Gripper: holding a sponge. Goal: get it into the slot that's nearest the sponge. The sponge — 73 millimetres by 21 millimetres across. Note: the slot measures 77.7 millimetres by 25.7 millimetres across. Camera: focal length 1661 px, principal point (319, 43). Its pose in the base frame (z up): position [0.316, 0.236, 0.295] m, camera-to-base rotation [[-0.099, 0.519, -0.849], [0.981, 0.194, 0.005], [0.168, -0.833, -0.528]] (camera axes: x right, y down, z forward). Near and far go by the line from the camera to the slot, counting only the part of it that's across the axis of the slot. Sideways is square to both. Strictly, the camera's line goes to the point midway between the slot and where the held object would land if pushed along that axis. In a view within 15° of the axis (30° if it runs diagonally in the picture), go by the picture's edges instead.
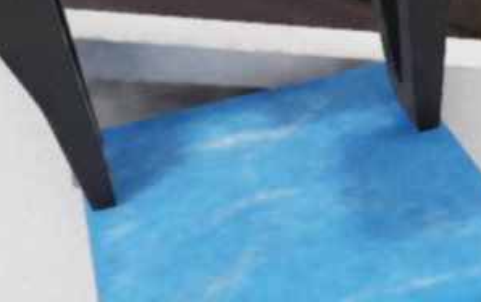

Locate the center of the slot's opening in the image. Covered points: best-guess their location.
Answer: (252, 144)
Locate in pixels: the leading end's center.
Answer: (246, 137)
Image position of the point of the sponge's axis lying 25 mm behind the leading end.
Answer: (264, 180)
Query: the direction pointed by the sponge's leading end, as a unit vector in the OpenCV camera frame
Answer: [-0.19, -0.30, 0.93]
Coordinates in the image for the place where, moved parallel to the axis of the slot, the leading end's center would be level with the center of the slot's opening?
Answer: (245, 136)
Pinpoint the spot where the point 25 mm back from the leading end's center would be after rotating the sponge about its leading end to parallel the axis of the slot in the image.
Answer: (262, 170)
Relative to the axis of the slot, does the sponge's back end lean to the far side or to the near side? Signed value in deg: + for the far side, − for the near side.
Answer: 5
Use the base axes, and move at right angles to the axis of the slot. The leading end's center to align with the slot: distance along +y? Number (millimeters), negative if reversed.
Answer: 1.7
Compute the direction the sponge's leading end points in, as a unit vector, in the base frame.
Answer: [-0.93, -0.24, -0.28]
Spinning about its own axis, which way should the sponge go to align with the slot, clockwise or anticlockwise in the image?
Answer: It should go clockwise.
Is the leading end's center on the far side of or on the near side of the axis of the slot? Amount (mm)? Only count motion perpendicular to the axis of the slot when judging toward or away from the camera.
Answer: near side, 2.3 mm
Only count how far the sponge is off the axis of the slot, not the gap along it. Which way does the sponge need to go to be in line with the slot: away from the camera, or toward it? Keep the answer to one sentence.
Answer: It needs to go away from the camera.
